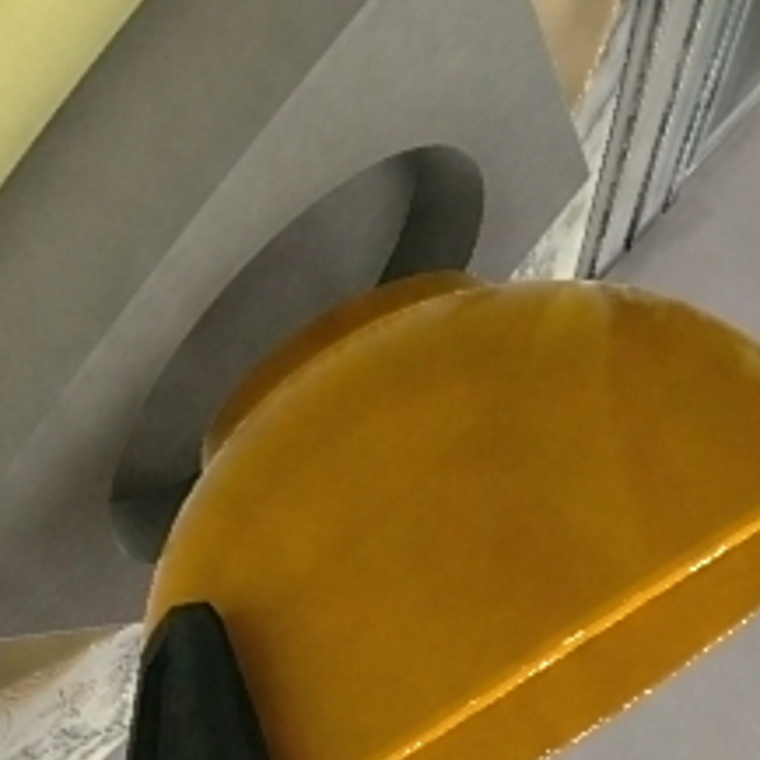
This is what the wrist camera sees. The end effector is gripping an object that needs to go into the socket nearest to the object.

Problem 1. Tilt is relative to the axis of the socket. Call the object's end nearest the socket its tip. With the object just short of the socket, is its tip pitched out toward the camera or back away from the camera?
Back away from the camera
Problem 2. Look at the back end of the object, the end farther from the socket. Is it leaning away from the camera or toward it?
Toward it
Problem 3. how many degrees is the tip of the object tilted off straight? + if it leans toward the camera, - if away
-8°
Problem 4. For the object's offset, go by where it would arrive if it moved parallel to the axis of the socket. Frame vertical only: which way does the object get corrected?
Toward the bottom
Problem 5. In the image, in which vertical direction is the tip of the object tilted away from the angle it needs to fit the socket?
Up
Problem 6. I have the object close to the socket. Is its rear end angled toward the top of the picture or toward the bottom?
Bottom
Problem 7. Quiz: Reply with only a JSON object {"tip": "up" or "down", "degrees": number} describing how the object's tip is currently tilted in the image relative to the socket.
{"tip": "up", "degrees": 15}
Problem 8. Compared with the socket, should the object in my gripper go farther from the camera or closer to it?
It should go farther from the camera.
